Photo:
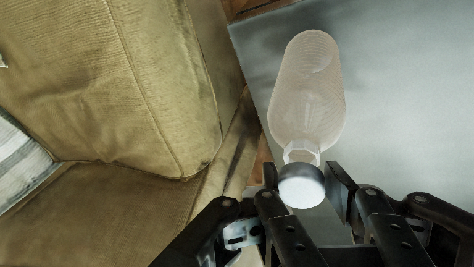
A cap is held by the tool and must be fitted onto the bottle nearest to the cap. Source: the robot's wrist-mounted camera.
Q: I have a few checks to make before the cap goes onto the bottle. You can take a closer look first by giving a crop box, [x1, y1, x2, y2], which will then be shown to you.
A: [250, 130, 350, 230]
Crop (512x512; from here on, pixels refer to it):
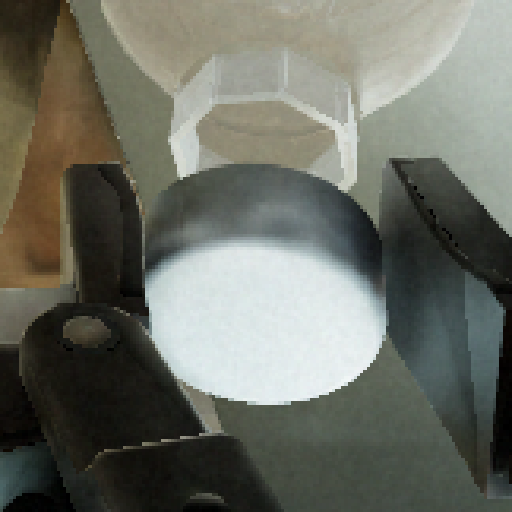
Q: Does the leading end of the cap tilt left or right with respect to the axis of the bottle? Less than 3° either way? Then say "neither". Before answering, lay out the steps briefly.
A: Leading end at [256, 249]
10 mm back along its center line: [253, 309]
If it were straight, that would be at [252, 310]
The difference has a component of 1.4 px right
At about 8.59 px/mm, that's 1.4 / 8.59 = 0.2 mm
Its rear end leans asin(0.2 / 10) = 1° that way, so its leading end points left
Answer: neither
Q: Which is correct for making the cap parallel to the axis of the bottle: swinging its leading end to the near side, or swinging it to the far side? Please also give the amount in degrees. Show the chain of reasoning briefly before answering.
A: If it were straight, the cap would be seen about 47° from end-on
It's seen about 46° from end-on
Its rear end leans 47 - 46 = 1° to the near side, so its leading end points to the far side
Answer: near side, 1°
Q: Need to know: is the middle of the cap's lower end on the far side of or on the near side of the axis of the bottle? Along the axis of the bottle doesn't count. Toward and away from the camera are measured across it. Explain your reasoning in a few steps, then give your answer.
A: Leading end at [256, 249], bottle at [261, 160]
Gap along the axis ≈ 13.4 mm
Pushed straight on, it lands at [262, 176]
Its miss has a component of 15.7 px to the far side
Scale that way ≈ 5.5 px/mm
Offset = 15.7 / 5.5 = 2.9 mm
Answer: far side
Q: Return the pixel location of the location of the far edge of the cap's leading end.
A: [251, 329]
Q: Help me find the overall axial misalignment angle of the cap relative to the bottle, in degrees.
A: 1°
